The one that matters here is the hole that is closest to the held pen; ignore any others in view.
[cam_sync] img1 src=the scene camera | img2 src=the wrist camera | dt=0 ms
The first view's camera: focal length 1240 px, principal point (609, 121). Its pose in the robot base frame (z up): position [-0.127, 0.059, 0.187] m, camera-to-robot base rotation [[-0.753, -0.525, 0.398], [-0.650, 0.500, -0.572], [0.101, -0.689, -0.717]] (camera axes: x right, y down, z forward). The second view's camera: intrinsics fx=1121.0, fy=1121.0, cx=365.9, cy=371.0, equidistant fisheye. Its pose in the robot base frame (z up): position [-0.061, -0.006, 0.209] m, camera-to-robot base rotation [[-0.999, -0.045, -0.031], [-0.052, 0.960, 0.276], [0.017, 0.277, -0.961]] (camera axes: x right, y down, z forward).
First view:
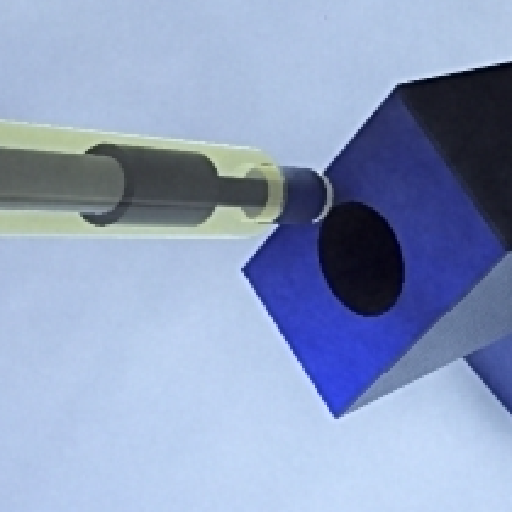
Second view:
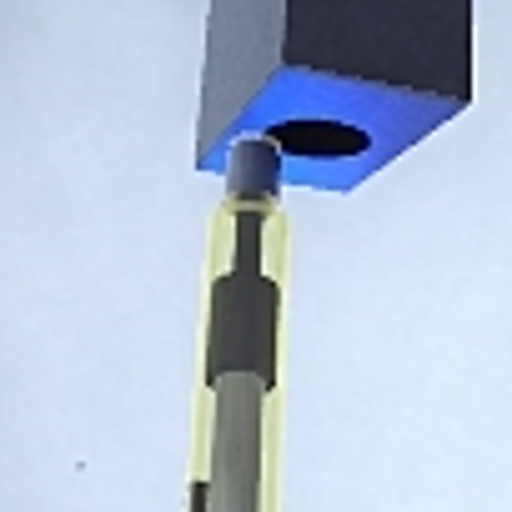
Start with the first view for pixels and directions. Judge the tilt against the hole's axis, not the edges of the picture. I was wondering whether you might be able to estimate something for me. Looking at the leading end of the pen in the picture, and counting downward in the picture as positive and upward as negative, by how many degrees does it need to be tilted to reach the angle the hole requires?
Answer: -11.0°
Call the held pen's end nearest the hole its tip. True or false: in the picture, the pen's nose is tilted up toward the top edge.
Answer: False
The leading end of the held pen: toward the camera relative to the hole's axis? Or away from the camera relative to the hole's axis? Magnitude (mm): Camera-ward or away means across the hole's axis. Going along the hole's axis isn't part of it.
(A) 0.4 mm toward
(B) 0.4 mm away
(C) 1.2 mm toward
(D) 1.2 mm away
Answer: D
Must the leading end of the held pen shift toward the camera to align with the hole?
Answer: Yes
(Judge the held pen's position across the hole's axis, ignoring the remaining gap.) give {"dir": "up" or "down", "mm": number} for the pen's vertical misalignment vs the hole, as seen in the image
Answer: {"dir": "up", "mm": 8.5}
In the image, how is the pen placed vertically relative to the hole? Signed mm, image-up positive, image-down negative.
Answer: +8.5 mm
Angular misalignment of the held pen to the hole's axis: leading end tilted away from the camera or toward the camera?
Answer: Away
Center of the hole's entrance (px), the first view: (360, 259)
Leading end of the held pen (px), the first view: (310, 196)
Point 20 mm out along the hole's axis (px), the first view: (220, 308)
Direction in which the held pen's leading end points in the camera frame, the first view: [0.39, 0.09, 0.92]
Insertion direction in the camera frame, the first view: [0.55, -0.16, 0.82]
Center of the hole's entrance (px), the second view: (316, 139)
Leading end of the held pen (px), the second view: (254, 147)
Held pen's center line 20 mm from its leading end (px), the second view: (245, 291)
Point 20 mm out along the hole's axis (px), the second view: (307, 297)
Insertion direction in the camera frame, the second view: [0.04, -0.99, 0.15]
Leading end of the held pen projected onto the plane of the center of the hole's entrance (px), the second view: (256, 123)
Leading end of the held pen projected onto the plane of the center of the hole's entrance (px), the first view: (330, 190)
